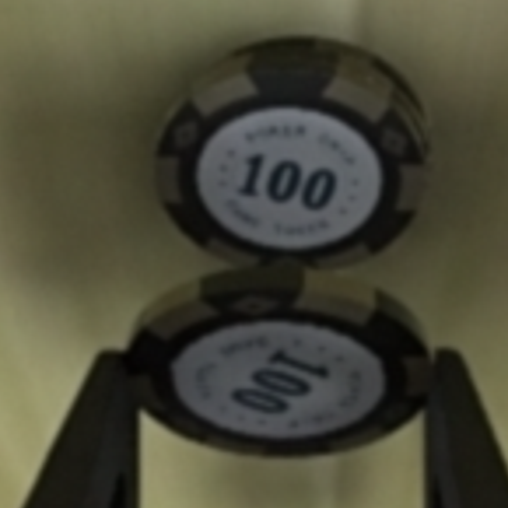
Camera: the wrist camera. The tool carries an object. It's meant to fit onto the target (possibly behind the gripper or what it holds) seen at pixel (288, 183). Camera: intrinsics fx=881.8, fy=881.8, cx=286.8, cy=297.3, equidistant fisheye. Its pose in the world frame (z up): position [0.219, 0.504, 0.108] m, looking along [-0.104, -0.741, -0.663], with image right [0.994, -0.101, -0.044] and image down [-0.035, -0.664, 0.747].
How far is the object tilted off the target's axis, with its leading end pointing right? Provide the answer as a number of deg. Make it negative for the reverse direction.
-1.3
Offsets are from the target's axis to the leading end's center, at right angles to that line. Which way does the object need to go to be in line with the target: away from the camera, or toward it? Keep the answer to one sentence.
It needs to go toward the camera.
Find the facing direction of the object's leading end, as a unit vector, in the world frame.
[-0.01, 0.06, -1.00]
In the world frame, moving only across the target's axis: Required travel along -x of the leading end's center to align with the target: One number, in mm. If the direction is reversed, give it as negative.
-1
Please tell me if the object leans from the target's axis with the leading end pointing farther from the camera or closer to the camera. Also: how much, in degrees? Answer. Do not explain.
closer, 3.3°
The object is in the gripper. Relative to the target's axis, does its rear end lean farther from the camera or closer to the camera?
farther
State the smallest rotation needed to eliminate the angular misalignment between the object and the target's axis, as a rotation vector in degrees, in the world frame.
[-3, -1, 0]
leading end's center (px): (279, 364)
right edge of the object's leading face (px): (431, 370)
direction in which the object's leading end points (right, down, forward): [0.02, -0.79, 0.62]
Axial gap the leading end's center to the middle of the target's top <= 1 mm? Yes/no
no
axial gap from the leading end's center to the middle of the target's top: 29 mm
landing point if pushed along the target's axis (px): (288, 214)
